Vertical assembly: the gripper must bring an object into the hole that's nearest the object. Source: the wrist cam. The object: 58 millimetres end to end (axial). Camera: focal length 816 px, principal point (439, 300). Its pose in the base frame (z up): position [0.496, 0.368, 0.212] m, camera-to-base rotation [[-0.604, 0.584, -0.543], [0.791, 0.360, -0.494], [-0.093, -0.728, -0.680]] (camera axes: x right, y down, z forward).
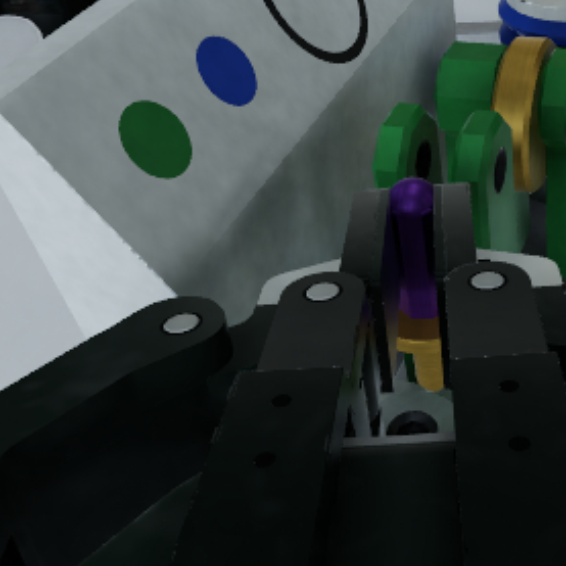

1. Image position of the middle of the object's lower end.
(434, 383)
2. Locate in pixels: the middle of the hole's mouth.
(412, 431)
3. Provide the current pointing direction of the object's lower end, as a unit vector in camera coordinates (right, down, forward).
[0.07, 0.71, 0.70]
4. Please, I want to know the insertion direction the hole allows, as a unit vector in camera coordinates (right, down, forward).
[0.09, 0.73, 0.68]
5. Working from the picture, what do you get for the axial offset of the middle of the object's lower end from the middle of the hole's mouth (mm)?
11.4 mm
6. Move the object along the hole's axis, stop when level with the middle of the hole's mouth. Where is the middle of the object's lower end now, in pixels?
(439, 414)
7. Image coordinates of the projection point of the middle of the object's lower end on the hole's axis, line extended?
(406, 400)
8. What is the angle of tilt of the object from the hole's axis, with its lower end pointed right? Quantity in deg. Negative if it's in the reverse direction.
-1
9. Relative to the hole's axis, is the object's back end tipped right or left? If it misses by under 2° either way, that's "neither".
neither
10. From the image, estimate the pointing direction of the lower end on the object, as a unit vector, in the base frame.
[-0.01, -0.04, -1.00]
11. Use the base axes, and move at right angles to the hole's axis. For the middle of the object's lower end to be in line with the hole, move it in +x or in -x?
+x
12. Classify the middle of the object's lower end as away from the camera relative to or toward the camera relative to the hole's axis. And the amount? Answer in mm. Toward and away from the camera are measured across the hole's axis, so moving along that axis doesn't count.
Away, 3.7 mm
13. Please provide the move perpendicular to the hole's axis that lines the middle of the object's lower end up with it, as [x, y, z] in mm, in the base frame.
[7.6, -2.3, 0.0]
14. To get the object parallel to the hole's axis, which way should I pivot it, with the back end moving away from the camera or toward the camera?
Away
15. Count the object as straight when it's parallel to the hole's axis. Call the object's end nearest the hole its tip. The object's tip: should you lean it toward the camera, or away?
toward
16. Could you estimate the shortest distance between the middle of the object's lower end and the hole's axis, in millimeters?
8.0 mm
